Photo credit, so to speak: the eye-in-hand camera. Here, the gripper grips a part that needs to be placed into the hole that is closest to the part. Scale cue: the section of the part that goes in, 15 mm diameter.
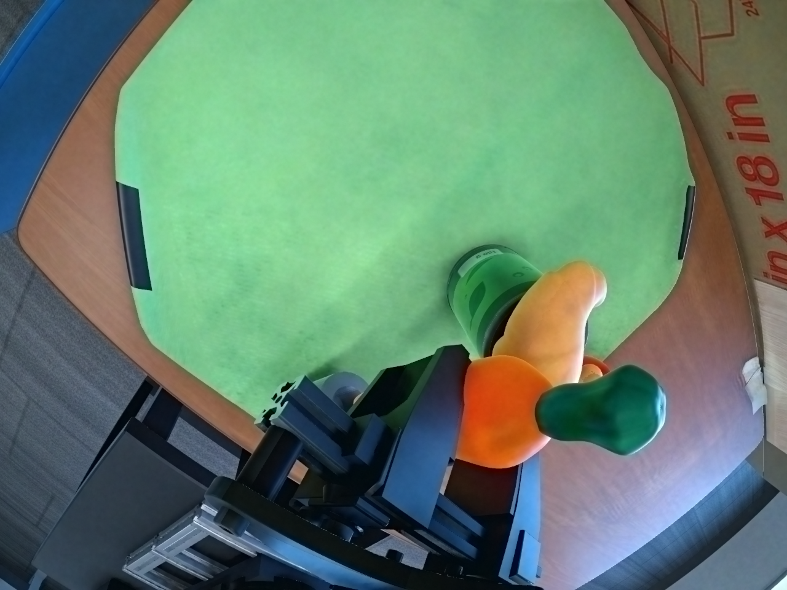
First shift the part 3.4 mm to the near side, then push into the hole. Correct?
No. That move goes the wrong way. Tilt the part's rear end 8° toward the top of the picture and 10° to the far side, pivoting on its leading end. Shift the part 3.4 mm to the far side. Then slide it straight in.
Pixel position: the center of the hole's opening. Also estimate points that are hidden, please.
(349, 405)
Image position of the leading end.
(358, 403)
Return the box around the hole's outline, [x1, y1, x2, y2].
[332, 385, 365, 425]
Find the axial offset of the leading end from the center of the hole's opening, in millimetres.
11.4 mm
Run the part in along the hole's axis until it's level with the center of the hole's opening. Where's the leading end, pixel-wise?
(343, 407)
